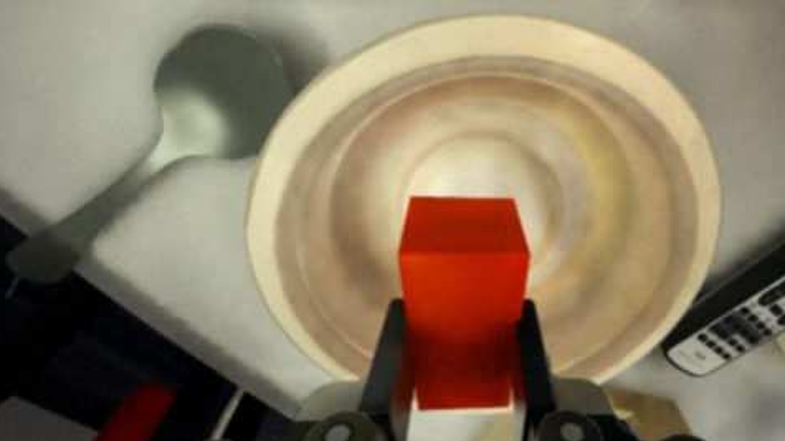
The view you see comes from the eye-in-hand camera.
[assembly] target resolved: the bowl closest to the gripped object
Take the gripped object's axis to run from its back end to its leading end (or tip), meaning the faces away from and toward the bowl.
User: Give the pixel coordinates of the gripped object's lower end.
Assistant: [462, 281]

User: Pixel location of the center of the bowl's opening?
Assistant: [495, 292]

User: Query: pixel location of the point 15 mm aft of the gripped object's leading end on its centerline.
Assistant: [463, 311]

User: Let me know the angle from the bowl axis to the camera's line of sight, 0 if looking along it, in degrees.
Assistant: 40.3 deg

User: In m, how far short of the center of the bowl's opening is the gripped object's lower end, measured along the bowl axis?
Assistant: 0.0020 m

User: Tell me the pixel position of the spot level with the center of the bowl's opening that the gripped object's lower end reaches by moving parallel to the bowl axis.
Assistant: [462, 277]

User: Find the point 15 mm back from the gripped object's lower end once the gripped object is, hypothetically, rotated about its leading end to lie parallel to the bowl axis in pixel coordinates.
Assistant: [464, 312]

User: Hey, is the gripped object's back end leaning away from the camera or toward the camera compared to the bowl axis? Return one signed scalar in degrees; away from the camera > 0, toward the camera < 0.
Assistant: -0.8

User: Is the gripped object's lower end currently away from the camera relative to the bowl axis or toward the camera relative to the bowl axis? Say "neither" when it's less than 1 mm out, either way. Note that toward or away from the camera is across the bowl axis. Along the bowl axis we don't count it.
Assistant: Toward

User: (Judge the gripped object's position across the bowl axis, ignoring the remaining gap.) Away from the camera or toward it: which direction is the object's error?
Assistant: Toward the camera.

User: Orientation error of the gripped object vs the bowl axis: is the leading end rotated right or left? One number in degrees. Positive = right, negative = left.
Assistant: 0.5

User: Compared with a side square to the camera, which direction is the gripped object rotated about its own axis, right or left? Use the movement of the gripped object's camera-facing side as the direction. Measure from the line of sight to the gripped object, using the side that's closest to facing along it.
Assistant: Right
